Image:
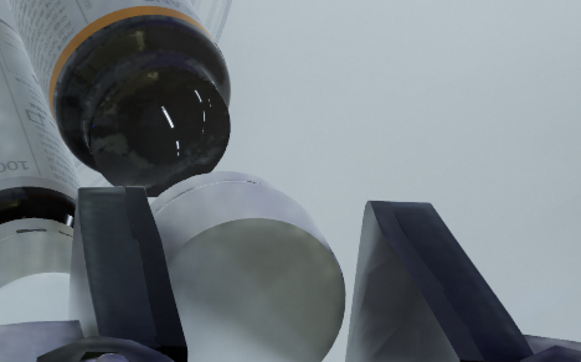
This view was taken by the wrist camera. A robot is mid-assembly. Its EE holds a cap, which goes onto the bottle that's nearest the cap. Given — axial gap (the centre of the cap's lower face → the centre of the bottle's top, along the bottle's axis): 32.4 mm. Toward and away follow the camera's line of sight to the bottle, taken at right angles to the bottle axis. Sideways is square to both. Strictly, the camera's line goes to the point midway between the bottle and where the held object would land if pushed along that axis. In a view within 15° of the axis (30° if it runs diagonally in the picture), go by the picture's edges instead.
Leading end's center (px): (216, 257)
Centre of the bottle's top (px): (161, 137)
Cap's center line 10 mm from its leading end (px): (238, 297)
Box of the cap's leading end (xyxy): [123, 170, 309, 341]
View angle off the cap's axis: 28.0°
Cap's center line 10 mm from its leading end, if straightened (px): (243, 310)
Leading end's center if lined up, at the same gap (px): (233, 280)
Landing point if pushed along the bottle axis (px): (146, 116)

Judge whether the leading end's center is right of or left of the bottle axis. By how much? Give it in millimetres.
Left, 0.6 mm

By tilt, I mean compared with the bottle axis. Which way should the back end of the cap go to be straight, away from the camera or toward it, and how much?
Away from the camera, 10.1 degrees.

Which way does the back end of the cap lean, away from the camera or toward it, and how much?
Toward the camera, 10.1 degrees.

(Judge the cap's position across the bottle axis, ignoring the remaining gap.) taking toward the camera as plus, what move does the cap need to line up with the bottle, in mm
-3.9 mm
